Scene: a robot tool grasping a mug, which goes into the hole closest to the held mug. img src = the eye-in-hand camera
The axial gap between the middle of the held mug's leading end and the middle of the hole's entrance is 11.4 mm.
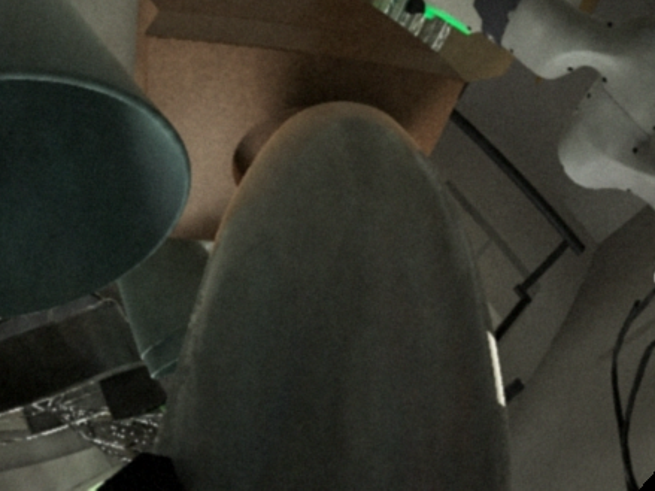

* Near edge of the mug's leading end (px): [326, 100]
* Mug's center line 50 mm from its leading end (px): [341, 254]
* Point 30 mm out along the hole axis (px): [314, 213]
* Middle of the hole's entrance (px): [305, 167]
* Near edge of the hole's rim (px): [287, 109]
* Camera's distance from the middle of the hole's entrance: 17.9 cm

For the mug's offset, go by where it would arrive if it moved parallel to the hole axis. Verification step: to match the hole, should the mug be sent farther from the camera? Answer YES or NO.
YES
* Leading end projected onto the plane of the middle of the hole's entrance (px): [334, 140]

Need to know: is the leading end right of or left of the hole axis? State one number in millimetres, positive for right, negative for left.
+17

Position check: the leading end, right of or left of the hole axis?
Right
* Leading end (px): [339, 156]

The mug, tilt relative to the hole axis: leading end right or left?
Right

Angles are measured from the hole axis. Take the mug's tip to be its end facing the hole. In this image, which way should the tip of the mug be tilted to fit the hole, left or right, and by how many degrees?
Left, 11 degrees

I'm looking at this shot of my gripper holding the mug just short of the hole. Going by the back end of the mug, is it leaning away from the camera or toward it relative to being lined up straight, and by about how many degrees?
Away from the camera, 2°
